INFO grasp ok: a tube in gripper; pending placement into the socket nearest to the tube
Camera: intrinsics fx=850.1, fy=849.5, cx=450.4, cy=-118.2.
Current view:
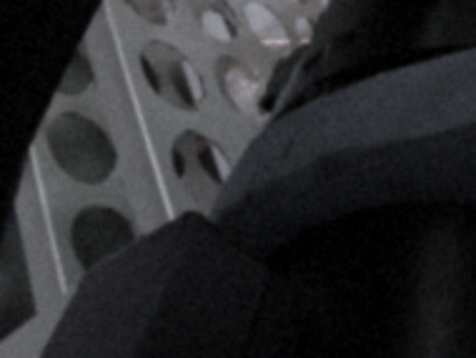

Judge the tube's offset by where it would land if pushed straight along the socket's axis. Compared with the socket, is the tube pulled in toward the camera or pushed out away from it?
Pulled in
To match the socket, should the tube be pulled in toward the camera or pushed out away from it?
Pushed out
